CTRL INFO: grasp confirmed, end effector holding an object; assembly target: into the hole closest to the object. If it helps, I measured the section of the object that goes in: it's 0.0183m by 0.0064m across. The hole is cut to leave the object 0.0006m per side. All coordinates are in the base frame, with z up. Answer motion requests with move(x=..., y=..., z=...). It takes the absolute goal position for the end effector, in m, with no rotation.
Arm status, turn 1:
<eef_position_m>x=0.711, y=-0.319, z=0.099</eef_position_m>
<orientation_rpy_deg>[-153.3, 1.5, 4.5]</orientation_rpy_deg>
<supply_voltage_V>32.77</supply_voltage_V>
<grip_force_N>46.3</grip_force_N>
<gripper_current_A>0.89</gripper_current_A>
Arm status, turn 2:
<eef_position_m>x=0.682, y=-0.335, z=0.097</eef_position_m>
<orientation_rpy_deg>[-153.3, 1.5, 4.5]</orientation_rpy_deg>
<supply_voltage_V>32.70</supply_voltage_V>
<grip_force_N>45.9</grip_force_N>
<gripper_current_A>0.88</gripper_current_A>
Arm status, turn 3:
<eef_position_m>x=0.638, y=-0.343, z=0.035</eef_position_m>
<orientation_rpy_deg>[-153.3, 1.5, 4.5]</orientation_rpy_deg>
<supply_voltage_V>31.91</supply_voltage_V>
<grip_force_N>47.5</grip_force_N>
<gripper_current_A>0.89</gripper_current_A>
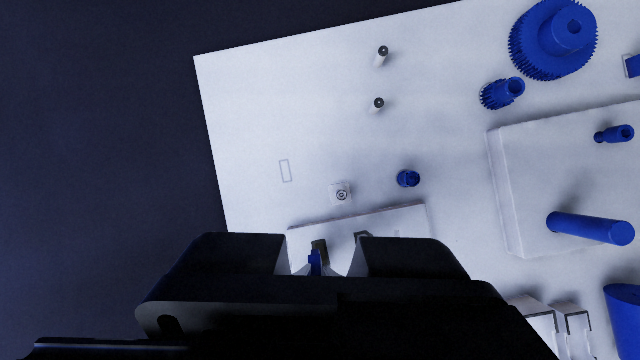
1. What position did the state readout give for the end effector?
x=0.638, y=-0.343, z=0.035
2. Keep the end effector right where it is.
move(x=0.638, y=-0.343, z=0.035)
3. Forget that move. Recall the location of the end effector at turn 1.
x=0.711, y=-0.319, z=0.099
